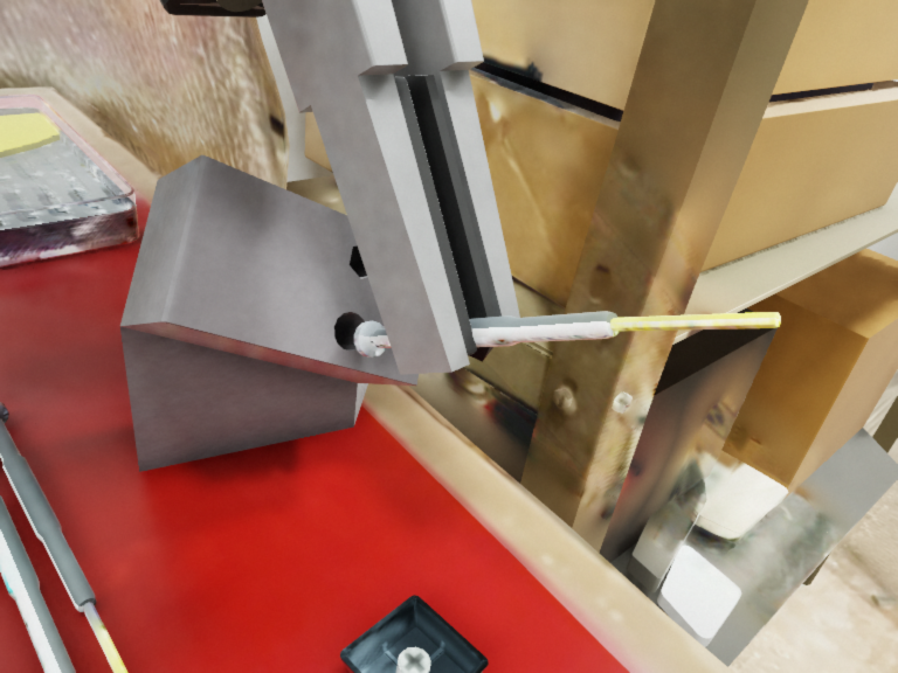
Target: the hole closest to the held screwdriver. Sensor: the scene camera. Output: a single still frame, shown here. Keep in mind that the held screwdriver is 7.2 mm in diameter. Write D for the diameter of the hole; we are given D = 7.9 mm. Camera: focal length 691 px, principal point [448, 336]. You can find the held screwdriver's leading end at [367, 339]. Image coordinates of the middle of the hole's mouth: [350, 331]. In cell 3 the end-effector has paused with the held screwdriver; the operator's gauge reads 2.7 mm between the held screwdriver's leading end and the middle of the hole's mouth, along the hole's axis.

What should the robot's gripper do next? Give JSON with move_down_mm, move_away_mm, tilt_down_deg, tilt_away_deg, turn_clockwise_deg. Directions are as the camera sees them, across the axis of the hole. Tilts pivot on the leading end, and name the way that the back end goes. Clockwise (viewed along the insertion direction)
{"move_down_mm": -1.7, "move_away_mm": -2.1, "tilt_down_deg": 1, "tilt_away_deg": -1, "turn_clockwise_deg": 0}
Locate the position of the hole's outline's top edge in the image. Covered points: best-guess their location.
[349, 311]
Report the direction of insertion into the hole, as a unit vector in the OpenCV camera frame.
[-0.66, 0.02, 0.75]
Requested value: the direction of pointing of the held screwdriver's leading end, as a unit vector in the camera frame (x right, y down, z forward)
[-0.67, 0.03, 0.74]
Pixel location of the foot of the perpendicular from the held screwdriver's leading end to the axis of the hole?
[358, 331]
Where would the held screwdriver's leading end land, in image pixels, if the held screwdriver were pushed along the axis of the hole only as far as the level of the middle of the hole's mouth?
[359, 339]
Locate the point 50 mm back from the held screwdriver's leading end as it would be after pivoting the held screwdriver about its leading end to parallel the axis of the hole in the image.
[563, 332]
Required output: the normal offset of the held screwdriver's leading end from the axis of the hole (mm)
2.7 mm
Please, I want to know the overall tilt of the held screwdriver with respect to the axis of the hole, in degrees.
1°
